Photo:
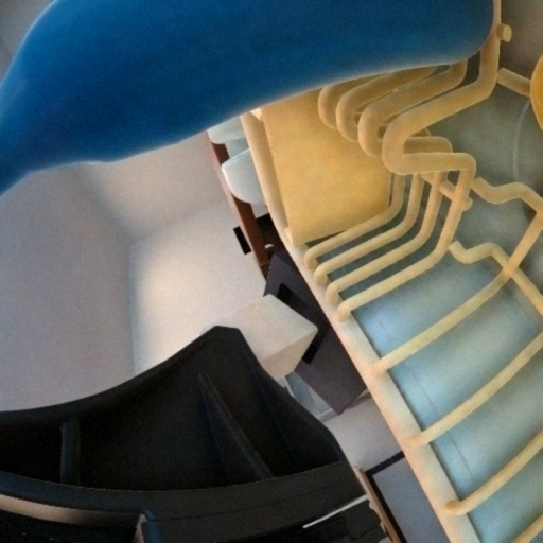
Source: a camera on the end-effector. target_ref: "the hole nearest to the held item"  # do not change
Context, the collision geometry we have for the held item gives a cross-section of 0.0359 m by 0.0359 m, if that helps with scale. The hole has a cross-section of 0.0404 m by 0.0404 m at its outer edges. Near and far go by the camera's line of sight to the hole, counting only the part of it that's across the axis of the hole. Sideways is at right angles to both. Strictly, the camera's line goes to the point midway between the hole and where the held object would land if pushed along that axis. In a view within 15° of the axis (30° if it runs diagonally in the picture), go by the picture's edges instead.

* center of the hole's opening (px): (295, 325)
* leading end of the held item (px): (281, 333)
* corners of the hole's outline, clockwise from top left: (281, 281), (330, 325), (309, 365), (268, 324)
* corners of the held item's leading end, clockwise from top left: (270, 291), (319, 328), (292, 372), (249, 337)
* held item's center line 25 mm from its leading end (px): (255, 348)
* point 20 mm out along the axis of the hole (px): (271, 339)
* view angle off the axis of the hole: 53.7°
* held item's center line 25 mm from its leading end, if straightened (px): (247, 352)
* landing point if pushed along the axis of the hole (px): (295, 325)
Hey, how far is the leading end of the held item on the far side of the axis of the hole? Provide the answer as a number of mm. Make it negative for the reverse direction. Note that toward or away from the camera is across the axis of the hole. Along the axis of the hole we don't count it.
0
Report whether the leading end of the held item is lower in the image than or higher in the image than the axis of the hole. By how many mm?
0 mm
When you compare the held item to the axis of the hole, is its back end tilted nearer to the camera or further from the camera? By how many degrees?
nearer, 19.8°
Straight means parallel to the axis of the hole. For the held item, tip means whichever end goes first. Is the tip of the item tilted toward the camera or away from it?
away
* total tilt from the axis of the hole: 19.8°
